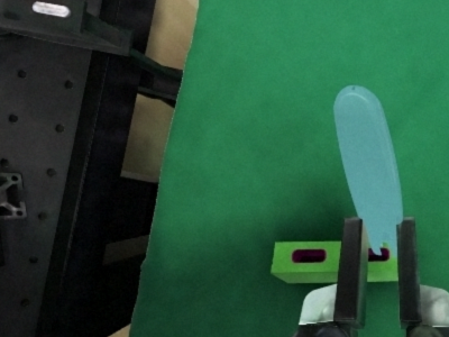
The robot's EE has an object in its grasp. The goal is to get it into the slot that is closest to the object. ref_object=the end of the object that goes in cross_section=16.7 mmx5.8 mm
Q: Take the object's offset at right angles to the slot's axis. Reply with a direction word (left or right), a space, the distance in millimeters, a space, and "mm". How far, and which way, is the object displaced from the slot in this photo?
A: right 8.4 mm
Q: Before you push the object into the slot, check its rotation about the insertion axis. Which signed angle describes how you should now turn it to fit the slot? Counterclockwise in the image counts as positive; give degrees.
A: +11°
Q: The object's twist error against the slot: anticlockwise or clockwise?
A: The twist error is clockwise.
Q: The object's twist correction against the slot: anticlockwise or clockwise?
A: The twist correction is anticlockwise.
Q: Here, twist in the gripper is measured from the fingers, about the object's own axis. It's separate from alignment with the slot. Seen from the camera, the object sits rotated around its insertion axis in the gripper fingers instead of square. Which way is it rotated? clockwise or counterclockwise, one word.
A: clockwise
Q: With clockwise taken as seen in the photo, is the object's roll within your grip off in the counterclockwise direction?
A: No
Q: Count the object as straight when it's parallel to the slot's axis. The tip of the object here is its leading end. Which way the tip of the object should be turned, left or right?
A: It should be turned to the left.
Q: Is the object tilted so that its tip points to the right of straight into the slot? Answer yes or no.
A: yes
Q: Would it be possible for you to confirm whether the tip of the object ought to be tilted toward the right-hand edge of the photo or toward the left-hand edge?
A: It ought to be tilted toward the left-hand edge.
